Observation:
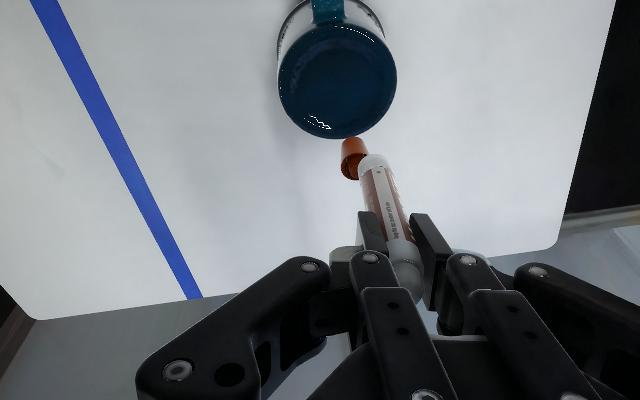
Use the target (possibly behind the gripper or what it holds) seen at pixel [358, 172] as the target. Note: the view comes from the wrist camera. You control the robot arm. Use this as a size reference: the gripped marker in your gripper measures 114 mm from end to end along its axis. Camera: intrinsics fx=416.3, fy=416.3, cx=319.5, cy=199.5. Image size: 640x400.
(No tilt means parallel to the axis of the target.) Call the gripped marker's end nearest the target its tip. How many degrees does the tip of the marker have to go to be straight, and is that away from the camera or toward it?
8°, toward the camera

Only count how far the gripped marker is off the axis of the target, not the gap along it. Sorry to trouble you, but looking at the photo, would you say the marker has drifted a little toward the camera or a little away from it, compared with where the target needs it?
toward

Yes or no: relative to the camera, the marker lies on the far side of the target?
No

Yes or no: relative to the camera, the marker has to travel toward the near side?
No

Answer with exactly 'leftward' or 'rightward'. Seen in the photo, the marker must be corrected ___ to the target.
leftward
